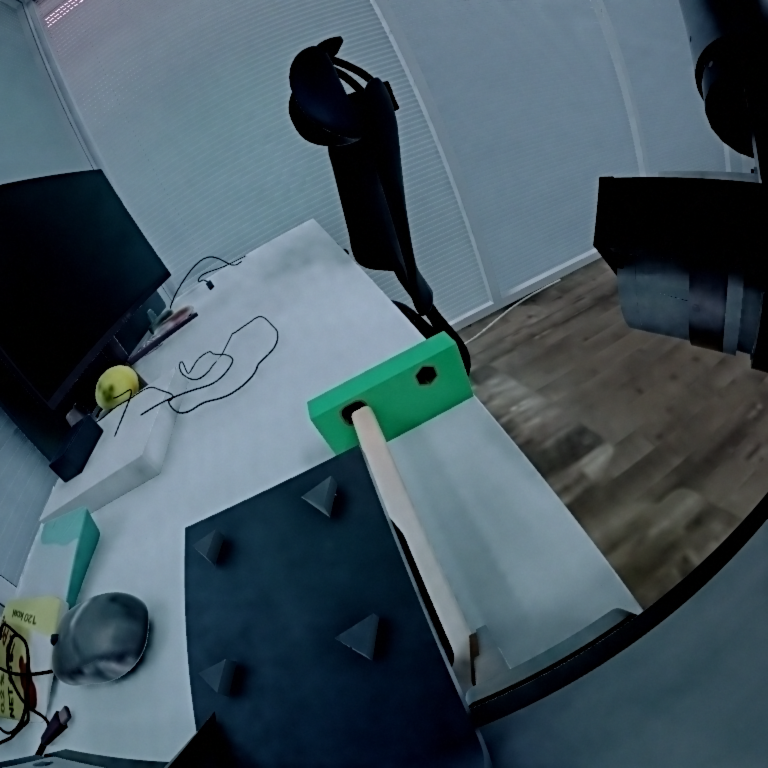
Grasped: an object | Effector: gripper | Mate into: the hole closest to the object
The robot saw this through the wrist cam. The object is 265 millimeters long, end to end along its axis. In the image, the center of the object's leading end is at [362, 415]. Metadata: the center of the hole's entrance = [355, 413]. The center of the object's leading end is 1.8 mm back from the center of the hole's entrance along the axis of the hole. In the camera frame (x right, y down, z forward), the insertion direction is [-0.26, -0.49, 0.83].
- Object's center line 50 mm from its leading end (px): [384, 471]
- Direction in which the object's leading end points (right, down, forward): [-0.26, -0.50, 0.83]
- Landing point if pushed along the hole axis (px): [362, 414]
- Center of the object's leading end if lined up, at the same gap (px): [355, 414]
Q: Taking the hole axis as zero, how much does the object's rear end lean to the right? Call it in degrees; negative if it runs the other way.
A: 0
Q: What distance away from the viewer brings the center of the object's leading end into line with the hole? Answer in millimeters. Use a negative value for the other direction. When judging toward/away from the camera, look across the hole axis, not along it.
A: -3
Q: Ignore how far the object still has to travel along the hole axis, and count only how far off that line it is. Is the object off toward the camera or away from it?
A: away
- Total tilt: 1°
